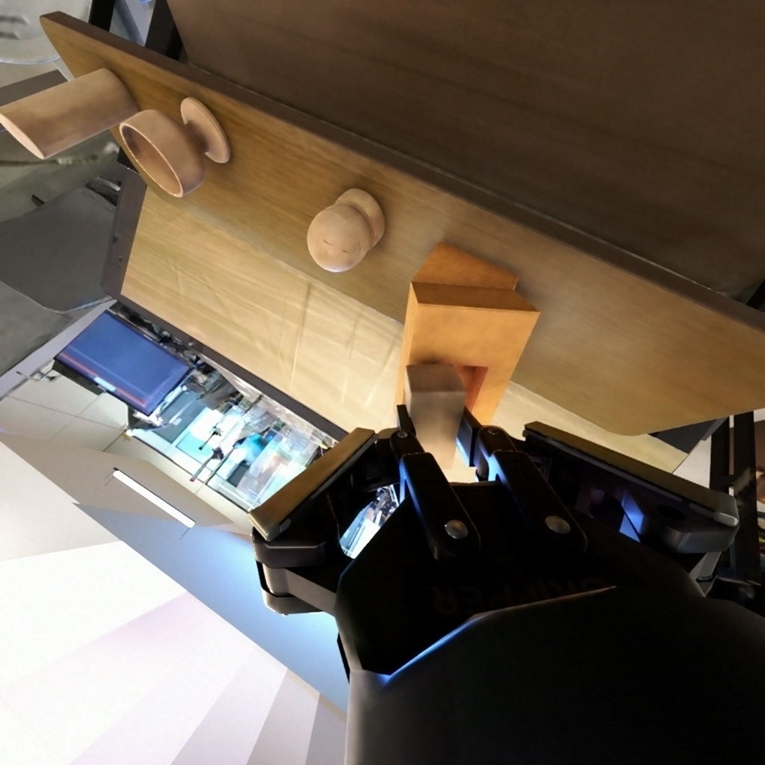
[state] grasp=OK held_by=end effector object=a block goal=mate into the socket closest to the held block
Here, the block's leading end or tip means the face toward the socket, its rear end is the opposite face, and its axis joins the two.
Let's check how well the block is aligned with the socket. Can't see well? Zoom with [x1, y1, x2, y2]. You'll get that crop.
[300, 220, 530, 450]
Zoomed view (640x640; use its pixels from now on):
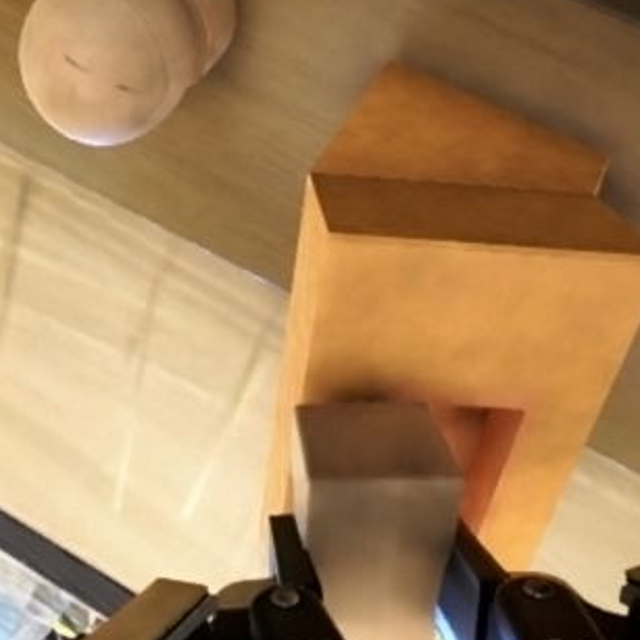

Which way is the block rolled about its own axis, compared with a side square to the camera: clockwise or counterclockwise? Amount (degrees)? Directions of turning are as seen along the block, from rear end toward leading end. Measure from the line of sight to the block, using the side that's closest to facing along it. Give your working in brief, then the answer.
Across its leading end, its midline runs from (288, 515) to (410, 512)
Square to the camera, that would run from (289, 528) to (410, 498)
So it's rolled about 16° clockwise
Answer: Clockwise, 16°

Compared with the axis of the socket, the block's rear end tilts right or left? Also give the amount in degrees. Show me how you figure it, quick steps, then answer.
Leading end at (349, 513)
20 mm back along its center line: (364, 571)
If it were straight, that would be at (362, 576)
The difference has a component of 3.6 px right
At about 4.69 px/mm, that's 3.6 / 4.69 = 0.8 mm
Its rear end leans asin(0.8 / 20) = 2° that way, so its leading end points left
Answer: Right, 2°

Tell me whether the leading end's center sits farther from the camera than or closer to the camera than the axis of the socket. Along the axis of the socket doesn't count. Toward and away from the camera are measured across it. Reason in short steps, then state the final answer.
Leading end at (349, 513), socket at (421, 511)
Gap along the axis ≈ 12.0 mm
Pushed straight in, it lands at (342, 481)
Its miss has a component of 47.6 px closer to the camera
Scale that way ≈ 2.92 px/mm
Offset = 47.6 / 2.92 = 16.3 mm
Answer: Closer

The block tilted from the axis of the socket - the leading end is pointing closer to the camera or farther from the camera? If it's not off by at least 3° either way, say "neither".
Farther

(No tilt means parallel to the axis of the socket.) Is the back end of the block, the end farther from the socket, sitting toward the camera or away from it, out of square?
Toward the camera

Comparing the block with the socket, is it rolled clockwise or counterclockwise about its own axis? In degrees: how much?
Counterclockwise, 5°

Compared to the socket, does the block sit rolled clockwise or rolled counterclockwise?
Counterclockwise
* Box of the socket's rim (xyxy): [334, 400, 526, 599]
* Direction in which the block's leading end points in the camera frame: [-0.03, -0.54, 0.84]
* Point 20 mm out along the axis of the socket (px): (439, 567)
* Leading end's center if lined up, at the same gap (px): (432, 543)
